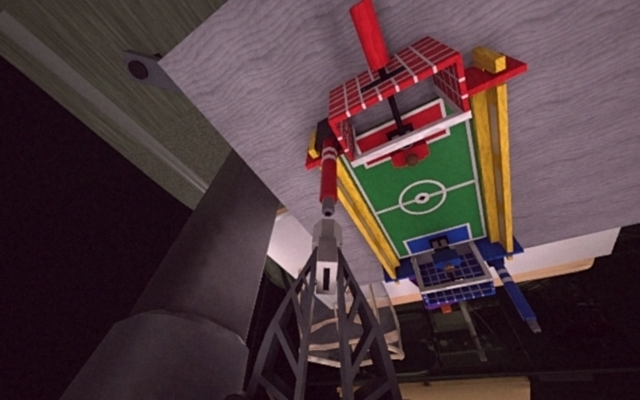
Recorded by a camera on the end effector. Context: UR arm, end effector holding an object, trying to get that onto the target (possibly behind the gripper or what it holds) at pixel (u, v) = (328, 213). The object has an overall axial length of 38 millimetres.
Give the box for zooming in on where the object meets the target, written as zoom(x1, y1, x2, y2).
zoom(280, 190, 380, 290)
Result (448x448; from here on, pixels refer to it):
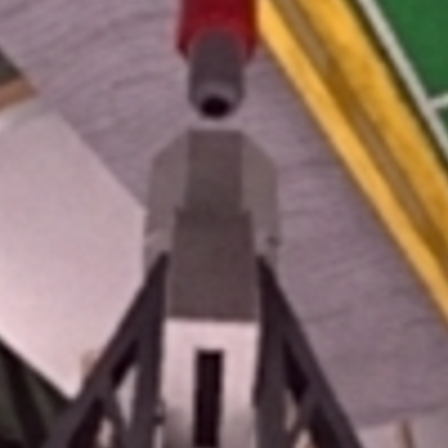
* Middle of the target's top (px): (216,106)
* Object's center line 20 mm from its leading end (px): (210,280)
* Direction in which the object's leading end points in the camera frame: [0.04, -0.47, 0.88]
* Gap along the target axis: 17 mm
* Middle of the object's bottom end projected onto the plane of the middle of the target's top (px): (215,89)
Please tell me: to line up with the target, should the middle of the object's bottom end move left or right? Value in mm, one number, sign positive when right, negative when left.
0
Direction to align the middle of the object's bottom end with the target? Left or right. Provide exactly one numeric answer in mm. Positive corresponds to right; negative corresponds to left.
0
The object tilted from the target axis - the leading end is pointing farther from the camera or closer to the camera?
Farther
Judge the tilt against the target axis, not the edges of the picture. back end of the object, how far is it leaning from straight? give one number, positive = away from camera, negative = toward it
-14°
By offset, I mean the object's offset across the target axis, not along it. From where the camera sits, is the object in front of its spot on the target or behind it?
in front
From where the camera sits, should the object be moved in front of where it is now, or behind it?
behind
